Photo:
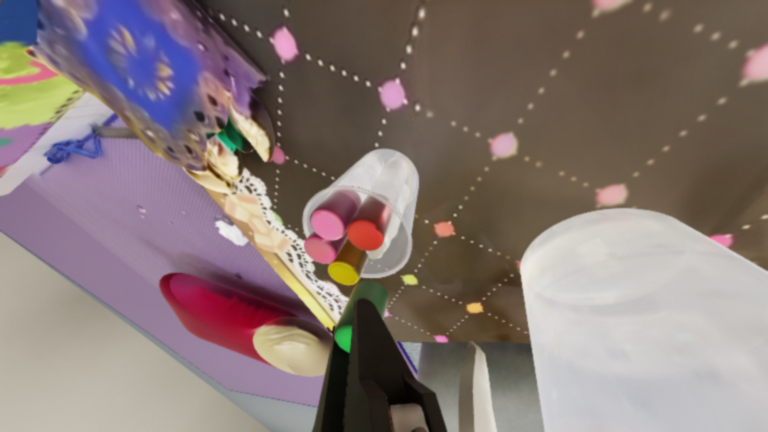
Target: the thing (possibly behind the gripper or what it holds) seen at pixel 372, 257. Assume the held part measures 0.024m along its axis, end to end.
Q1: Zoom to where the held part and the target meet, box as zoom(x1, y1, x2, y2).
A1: zoom(320, 230, 420, 330)
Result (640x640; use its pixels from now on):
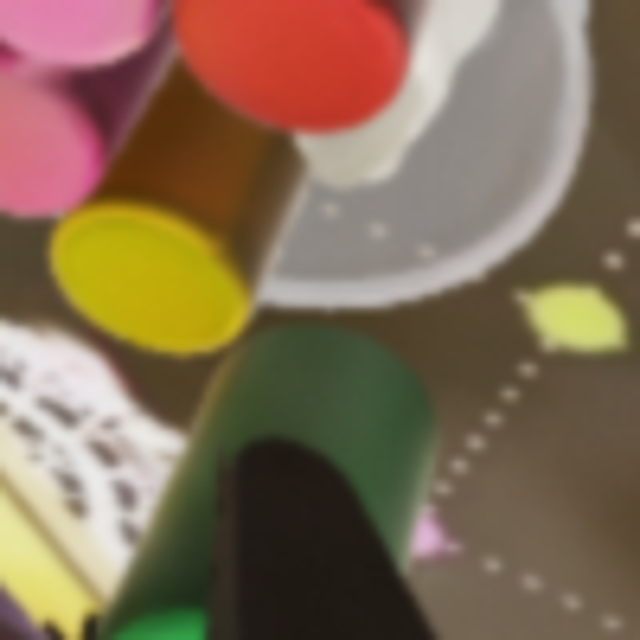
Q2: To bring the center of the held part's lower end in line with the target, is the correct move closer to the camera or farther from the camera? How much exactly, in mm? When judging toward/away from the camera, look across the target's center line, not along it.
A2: 7.3 mm closer
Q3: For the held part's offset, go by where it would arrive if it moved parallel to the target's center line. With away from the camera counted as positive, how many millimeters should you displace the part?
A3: -7.3 mm
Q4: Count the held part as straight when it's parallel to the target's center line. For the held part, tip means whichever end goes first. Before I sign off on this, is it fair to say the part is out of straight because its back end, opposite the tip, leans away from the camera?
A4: No
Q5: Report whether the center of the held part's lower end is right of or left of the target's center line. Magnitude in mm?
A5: 5.7 mm right
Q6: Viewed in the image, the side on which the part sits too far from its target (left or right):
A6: Right
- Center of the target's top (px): [334, 172]
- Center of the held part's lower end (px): [324, 419]
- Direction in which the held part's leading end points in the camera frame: [0.19, -0.37, 0.91]
